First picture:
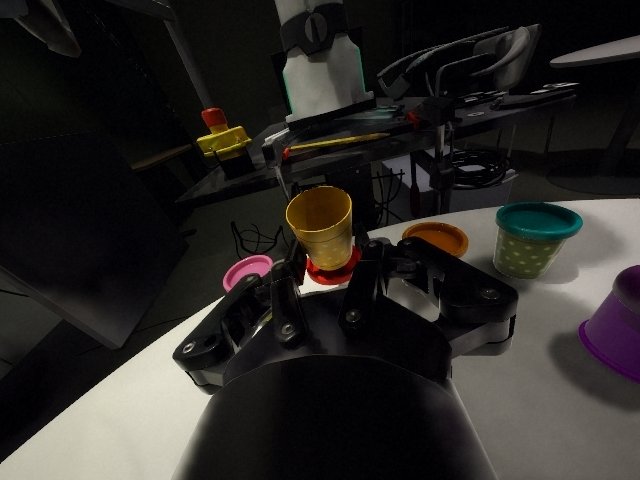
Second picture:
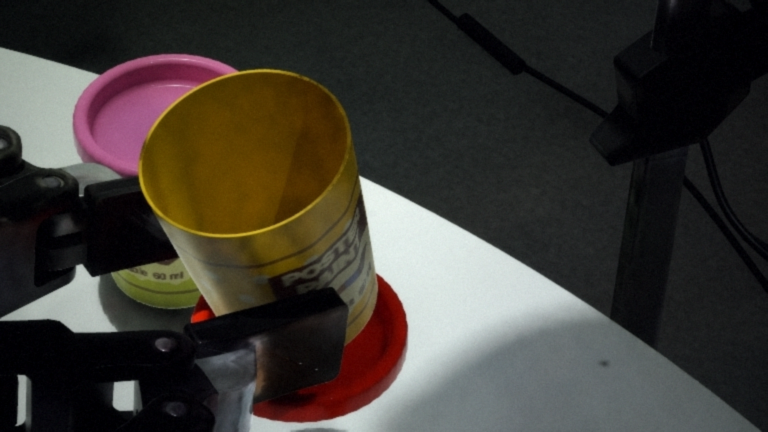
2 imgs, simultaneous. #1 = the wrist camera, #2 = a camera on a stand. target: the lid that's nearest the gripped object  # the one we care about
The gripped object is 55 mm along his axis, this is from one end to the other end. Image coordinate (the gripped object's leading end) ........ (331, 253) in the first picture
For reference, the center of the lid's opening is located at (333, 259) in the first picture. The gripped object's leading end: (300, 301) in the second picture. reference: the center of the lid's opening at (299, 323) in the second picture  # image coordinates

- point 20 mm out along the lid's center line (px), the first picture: (328, 241)
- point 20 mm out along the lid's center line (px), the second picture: (299, 262)
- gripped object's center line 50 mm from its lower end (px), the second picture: (249, 166)
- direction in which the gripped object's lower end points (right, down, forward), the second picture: [0.18, 0.61, 0.77]
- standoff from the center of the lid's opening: 6.6 mm
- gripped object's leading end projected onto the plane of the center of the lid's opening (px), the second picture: (300, 320)
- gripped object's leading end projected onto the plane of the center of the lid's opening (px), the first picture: (332, 258)

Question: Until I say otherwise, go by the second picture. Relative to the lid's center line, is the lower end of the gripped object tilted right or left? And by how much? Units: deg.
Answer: right, 12 degrees

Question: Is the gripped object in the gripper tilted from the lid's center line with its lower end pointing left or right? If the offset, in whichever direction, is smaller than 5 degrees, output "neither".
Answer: right

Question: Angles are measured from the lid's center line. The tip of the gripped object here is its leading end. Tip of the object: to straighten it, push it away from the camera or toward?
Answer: Toward

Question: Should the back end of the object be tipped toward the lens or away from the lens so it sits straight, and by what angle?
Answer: Away from the lens, 9°

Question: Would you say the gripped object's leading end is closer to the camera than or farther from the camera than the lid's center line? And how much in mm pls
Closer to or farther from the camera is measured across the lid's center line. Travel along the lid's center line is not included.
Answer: farther, 0.7 mm

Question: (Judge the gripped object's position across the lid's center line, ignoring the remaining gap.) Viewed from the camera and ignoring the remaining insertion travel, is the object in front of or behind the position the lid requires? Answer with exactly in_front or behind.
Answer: behind
